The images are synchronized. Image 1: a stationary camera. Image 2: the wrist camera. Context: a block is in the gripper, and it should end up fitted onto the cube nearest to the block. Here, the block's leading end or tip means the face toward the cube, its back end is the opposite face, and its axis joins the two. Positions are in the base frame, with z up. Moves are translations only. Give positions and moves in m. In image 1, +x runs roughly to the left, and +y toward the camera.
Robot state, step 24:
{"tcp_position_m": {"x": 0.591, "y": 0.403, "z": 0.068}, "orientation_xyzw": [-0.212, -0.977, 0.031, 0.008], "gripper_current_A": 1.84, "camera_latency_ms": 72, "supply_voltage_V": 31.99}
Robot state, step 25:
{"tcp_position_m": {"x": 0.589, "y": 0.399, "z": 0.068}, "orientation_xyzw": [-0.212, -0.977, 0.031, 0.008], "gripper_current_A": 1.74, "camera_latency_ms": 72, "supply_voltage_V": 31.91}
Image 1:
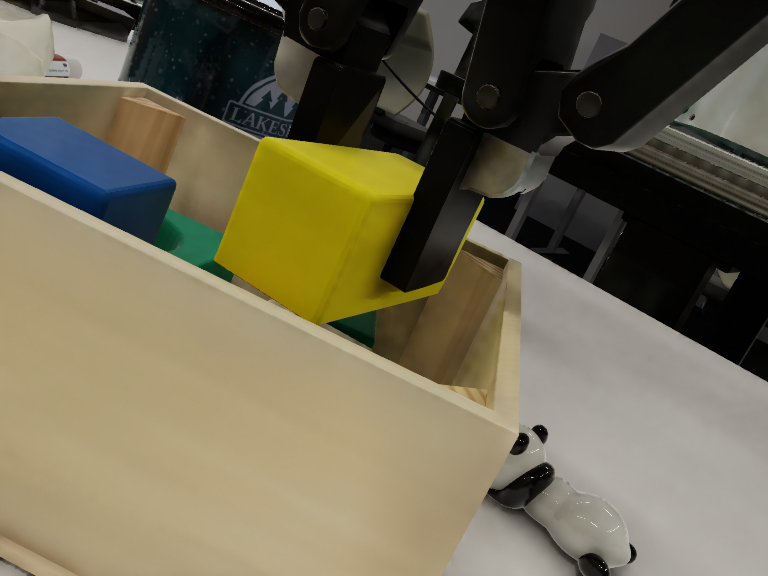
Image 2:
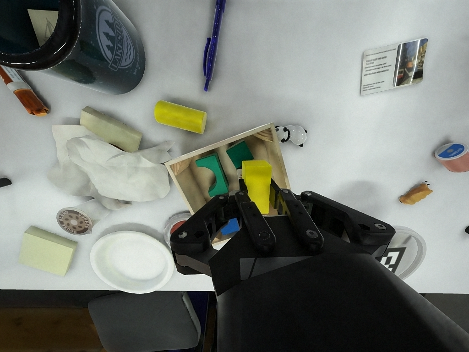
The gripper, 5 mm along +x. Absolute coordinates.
{"x": 0.594, "y": 0.399, "z": 0.068}

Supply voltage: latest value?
31.91 V
